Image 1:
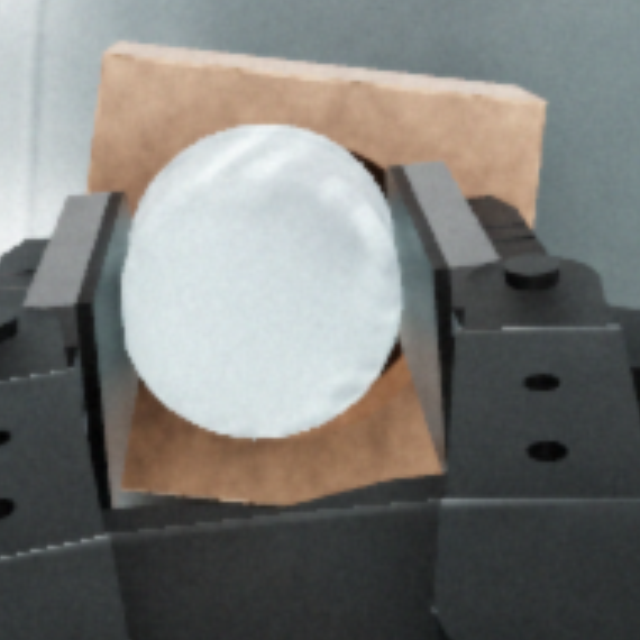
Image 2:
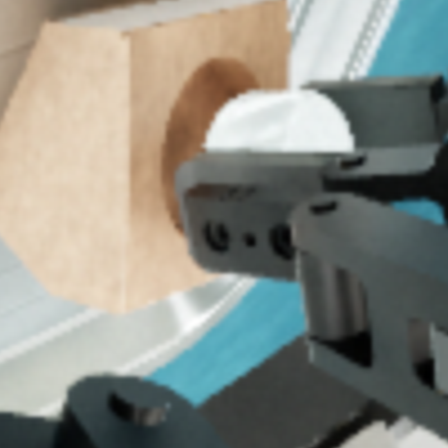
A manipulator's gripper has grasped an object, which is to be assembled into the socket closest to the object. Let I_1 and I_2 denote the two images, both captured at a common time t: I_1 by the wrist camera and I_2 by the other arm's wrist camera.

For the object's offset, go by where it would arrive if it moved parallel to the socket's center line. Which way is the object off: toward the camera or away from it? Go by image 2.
Away from the camera, 6.0 mm.
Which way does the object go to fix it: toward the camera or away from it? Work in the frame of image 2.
Toward the camera, 6.0 mm.
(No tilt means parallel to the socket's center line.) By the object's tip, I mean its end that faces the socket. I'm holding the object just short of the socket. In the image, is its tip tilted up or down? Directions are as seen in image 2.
Down
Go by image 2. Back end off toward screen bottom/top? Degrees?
Toward screen top, 7°
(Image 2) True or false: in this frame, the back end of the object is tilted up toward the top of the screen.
True
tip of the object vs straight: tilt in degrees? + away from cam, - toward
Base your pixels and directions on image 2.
+5°
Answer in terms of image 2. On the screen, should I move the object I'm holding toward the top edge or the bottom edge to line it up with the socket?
top
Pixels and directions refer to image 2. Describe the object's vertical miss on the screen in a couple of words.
Too far down
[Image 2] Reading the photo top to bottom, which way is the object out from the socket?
Toward the bottom
